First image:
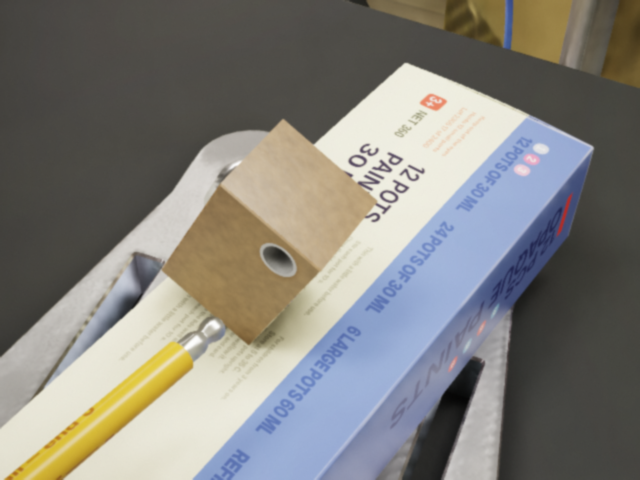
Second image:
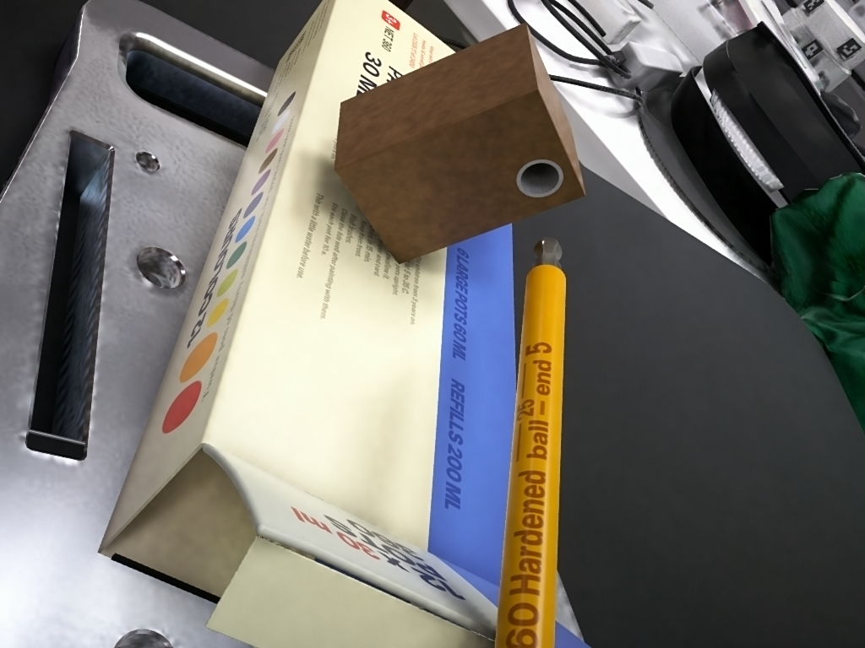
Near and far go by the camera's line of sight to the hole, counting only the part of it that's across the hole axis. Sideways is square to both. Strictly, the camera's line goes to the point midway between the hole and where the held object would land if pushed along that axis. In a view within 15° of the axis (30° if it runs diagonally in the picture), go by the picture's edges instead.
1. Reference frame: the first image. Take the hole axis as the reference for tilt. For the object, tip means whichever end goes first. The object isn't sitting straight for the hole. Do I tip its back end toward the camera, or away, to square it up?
Toward

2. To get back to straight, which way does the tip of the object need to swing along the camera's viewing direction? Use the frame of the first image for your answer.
Away from the camera

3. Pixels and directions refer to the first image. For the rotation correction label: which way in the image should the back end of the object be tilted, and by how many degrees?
Right, 8°

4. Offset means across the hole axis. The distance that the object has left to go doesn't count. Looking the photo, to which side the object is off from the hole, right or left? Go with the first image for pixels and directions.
Left
